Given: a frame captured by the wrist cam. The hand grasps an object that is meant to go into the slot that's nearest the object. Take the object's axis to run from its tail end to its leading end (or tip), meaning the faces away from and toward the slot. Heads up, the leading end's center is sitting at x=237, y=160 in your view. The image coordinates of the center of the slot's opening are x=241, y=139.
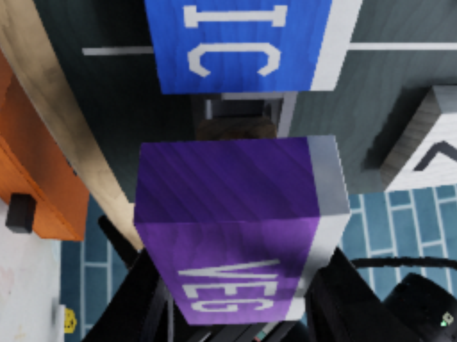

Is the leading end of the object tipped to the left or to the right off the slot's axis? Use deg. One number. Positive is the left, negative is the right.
0
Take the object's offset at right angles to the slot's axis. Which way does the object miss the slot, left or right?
left
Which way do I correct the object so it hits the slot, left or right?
right
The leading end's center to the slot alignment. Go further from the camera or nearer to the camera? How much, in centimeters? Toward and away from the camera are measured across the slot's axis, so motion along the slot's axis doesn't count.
1.08 cm further
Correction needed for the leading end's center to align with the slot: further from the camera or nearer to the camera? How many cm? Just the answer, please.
1.08 cm further
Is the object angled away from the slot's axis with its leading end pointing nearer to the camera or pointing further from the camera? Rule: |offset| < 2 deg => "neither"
Further
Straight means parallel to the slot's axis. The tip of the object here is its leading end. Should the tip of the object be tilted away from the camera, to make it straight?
No
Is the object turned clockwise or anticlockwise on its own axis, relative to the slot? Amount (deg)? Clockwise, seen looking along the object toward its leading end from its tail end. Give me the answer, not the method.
2 deg anticlockwise
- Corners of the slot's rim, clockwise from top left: x=205, y=101, x=282, y=99, x=269, y=168, x=210, y=169
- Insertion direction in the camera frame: [-0.06, -0.79, 0.61]
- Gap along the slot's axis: 1.26 cm
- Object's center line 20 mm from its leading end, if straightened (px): x=240, y=231
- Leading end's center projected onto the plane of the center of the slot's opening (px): x=235, y=121
